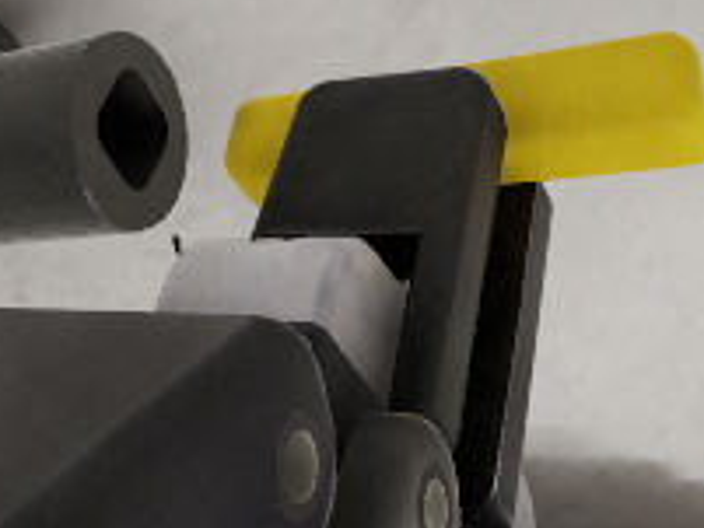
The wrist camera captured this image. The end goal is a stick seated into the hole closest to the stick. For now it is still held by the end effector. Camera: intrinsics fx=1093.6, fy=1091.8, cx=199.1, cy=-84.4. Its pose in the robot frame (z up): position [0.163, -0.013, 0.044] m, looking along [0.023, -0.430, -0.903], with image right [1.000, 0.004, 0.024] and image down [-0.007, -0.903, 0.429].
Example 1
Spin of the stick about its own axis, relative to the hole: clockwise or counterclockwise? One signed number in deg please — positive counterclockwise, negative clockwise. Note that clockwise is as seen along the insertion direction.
11
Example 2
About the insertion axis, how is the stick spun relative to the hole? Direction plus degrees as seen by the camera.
CCW 11°
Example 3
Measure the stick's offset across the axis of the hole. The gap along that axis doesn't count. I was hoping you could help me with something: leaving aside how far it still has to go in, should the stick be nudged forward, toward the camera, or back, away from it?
back
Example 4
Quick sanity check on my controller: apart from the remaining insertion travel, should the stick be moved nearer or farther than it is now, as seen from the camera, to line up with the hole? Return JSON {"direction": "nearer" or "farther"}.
{"direction": "farther"}
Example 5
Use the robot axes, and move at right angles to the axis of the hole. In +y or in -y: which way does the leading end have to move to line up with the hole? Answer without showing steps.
+y
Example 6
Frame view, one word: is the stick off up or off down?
down
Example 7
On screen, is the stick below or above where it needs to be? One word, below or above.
below
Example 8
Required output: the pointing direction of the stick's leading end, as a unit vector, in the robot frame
[-0.83, -0.42, -0.37]
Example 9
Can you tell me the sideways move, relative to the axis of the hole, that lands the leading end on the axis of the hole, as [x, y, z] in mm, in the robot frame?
[0.6, 3.1, -4.7]
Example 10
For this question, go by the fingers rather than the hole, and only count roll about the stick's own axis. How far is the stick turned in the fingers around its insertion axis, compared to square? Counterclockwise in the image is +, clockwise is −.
6°
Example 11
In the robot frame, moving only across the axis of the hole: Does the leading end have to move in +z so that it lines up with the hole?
No
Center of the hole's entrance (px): (133, 128)
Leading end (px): (241, 156)
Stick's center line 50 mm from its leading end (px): (679, 97)
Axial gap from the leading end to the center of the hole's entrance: 17 mm
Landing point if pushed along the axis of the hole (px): (128, 170)
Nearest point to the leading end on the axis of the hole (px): (244, 111)
